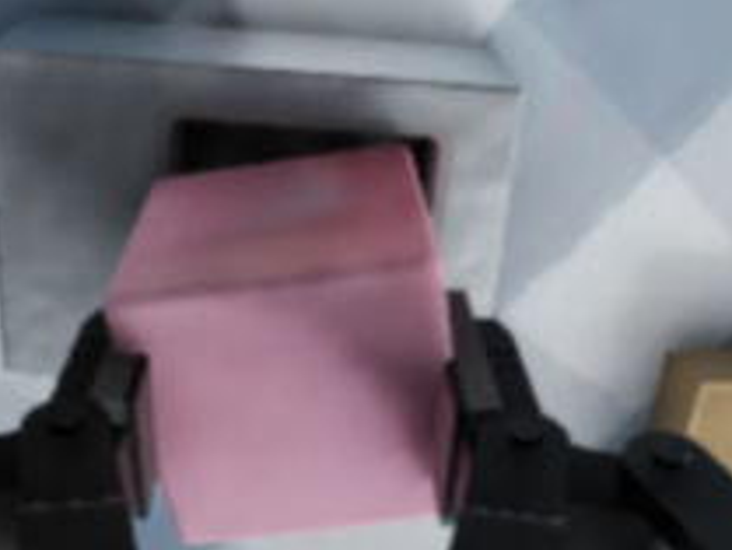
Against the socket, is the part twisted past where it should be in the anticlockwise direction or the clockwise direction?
anticlockwise
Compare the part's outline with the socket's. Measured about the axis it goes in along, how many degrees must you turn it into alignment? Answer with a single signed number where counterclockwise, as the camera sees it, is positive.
-13 degrees
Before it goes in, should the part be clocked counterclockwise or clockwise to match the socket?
clockwise
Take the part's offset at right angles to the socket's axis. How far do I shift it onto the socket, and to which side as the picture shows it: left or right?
1.1 mm to the left
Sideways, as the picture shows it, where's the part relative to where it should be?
Too far right
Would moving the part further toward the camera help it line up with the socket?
Yes
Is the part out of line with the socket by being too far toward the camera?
No
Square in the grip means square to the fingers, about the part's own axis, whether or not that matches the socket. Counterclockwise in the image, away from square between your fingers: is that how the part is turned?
Yes
